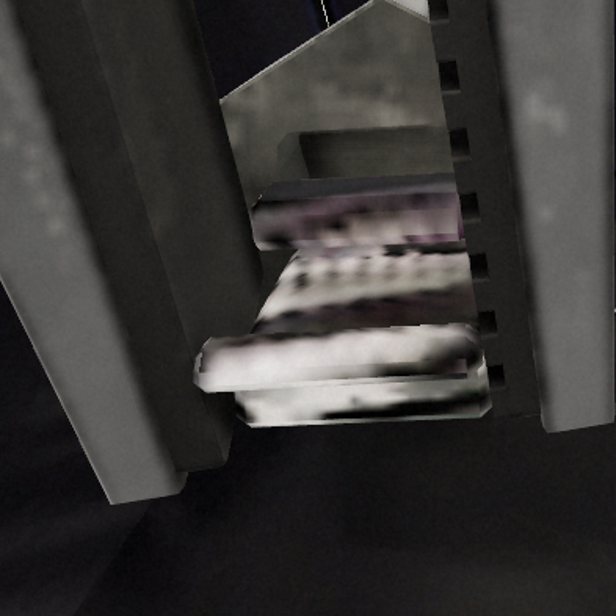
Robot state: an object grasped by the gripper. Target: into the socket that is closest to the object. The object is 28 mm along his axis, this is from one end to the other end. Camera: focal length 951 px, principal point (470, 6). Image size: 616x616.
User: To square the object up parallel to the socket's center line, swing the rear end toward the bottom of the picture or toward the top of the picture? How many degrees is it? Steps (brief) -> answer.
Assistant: Leading end at (380, 235)
20 mm back along its center line: (348, 335)
If it were straight, that would be at (364, 322)
The difference has a component of 12.8 px toward the bottom of the picture
At about 14.37 px/mm, that's 12.8 / 14.37 = 0.9 mm
Its rear end leans asin(0.9 / 20) = 3° that way, so its leading end points toward the top of the picture
So: 3° up
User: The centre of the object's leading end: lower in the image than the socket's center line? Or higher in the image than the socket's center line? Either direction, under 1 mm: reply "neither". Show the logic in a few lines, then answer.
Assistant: Leading end at (380, 235), socket at (393, 200)
Gap along the axis ≈ 12.3 mm
Pushed straight in, it lands at (387, 199)
Its miss has a component of 0.4 px toward the top of the picture
Scale that way ≈ 9.68 px/mm
Offset = 0.4 / 9.68 = 0.0 mm
So: neither
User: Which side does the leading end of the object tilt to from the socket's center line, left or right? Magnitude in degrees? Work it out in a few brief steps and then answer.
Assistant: Leading end at (380, 235)
20 mm back along its center line: (348, 335)
If it were straight, that would be at (364, 322)
The difference has a component of 16.8 px left
At about 14.73 px/mm, that's 16.8 / 14.73 = 1.1 mm
Its rear end leans asin(1.1 / 20) = 3° that way, so its leading end points right
So: 3° right
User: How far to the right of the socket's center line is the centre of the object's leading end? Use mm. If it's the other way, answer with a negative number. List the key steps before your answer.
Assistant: Leading end at (380, 235), socket at (393, 200)
Gap along the axis ≈ 12.3 mm
Pushed straight in, it lands at (387, 199)
Its miss has a component of 6.3 px left
Scale that way ≈ 9.83 px/mm
Offset = 6.3 / 9.83 = 0.6 mm
So: -0.6
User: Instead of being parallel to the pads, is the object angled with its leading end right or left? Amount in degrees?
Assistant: 3° right
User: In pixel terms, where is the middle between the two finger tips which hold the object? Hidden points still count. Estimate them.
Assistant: (361, 320)
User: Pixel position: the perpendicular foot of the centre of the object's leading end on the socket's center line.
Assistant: (388, 235)
